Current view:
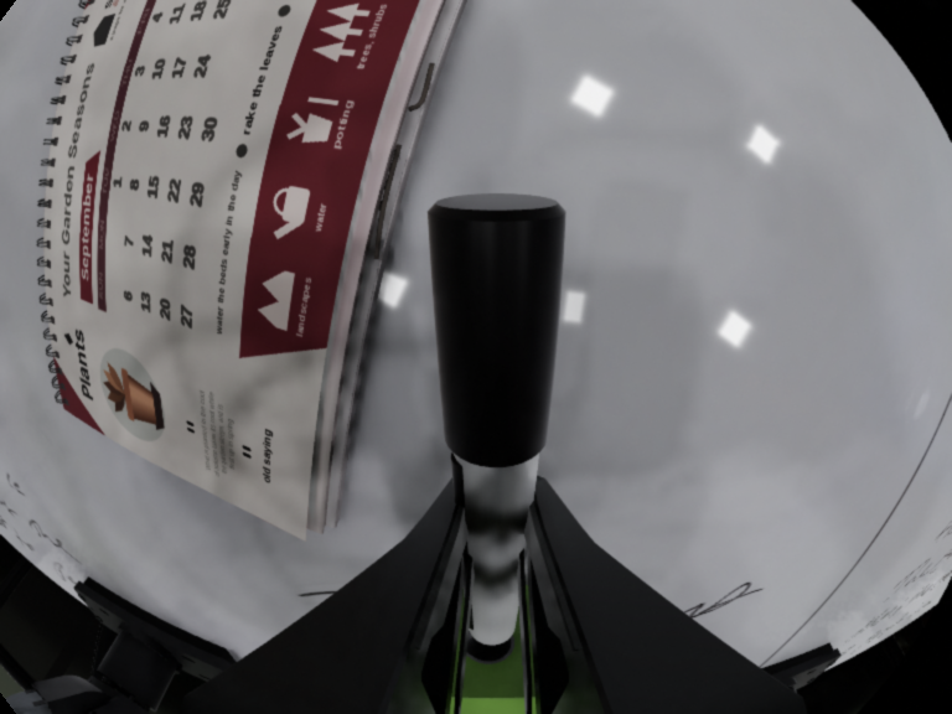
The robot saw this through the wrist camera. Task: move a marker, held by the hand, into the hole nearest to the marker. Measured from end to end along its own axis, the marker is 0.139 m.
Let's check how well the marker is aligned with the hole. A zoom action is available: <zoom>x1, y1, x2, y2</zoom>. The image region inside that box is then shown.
<zoom>410, 510, 590, 690</zoom>
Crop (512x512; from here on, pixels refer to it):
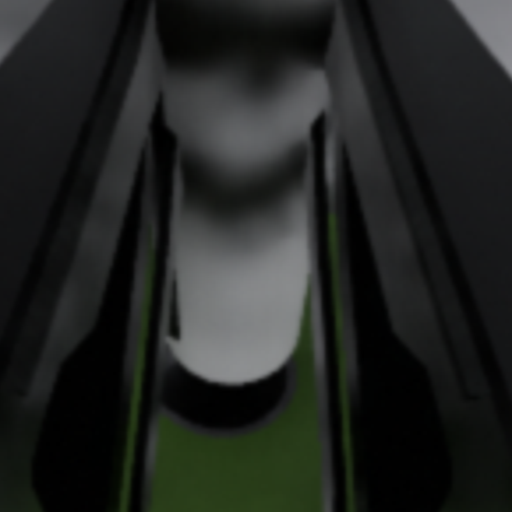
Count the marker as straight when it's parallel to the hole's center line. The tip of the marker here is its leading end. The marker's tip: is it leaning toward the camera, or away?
away
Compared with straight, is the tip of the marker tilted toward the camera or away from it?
The tip is tilted 8° away from the camera.
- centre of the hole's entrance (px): [220, 377]
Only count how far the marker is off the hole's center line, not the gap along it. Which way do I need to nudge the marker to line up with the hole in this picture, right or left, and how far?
Left, 2 mm
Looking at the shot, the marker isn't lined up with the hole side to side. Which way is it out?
Right
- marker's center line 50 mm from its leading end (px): [237, 145]
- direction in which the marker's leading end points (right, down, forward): [0.02, 0.86, 0.50]
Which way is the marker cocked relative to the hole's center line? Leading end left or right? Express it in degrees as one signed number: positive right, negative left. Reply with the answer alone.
0
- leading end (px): [232, 329]
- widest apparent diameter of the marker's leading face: 132 px
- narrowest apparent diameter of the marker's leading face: 112 px
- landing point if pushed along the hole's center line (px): [231, 376]
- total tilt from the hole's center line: 8°
